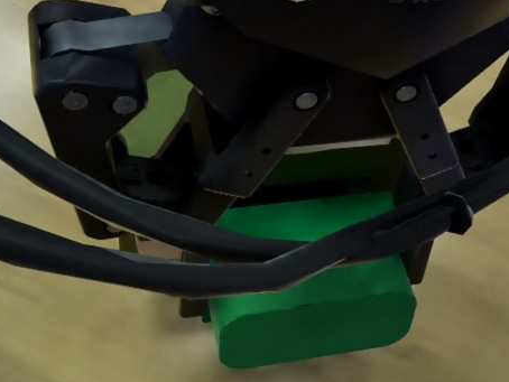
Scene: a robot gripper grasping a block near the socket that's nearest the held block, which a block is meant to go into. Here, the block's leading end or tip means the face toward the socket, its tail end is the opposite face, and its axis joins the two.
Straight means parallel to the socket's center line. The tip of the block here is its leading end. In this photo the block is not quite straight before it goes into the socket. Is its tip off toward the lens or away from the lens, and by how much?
Away from the lens, 4°

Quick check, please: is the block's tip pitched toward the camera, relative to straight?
No

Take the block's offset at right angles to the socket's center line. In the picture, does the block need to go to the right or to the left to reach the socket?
It needs to go to the left.

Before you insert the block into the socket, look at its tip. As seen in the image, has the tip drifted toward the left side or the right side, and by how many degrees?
The left side, 2 degrees

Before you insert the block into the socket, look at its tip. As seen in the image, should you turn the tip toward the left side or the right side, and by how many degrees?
The right side, 2 degrees
